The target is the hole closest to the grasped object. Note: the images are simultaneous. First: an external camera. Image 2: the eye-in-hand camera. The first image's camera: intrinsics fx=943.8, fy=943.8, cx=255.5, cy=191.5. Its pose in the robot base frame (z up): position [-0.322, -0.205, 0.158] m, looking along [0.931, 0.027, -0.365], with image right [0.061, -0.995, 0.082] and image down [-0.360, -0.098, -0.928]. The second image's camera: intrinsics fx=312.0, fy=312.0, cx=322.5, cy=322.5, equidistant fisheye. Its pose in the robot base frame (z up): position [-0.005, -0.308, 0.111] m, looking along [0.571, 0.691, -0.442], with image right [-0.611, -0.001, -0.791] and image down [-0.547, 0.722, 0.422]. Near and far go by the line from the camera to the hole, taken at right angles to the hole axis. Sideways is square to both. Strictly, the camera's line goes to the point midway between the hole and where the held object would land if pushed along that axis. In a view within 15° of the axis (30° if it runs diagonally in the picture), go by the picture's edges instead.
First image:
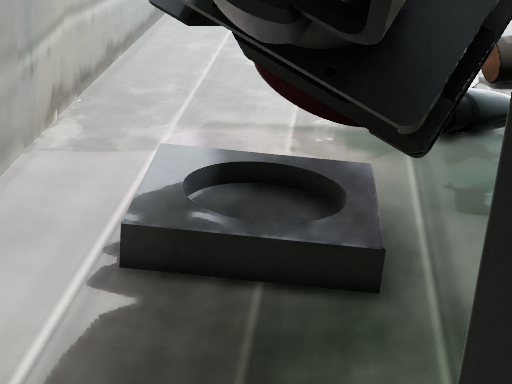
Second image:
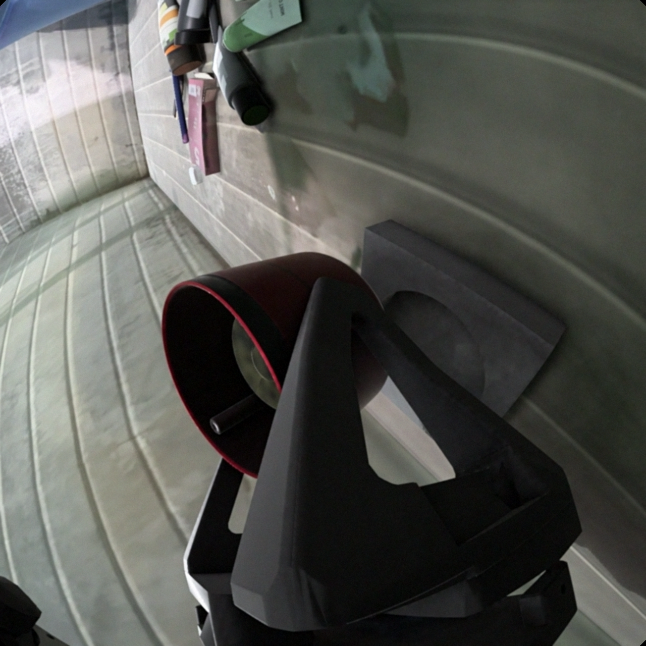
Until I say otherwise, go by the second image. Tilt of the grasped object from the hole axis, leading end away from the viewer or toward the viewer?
away
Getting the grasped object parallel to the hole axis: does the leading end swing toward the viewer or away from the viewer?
toward
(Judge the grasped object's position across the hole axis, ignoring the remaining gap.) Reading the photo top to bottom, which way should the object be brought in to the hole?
Toward the bottom
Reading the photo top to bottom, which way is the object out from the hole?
Toward the top
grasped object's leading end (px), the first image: x=324, y=81
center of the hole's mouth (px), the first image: x=265, y=189
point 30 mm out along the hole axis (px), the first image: x=271, y=119
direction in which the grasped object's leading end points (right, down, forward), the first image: [-0.35, 0.76, 0.55]
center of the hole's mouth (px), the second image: x=422, y=358
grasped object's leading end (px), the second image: x=318, y=334
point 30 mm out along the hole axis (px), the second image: x=377, y=392
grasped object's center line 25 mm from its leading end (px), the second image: x=273, y=358
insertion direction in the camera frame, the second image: [0.79, -0.42, 0.44]
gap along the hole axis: 40.8 mm
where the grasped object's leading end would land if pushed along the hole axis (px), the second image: x=389, y=295
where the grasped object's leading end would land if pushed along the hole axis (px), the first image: x=314, y=172
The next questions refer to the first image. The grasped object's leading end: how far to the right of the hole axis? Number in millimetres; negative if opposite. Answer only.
+20.1
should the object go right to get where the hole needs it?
no
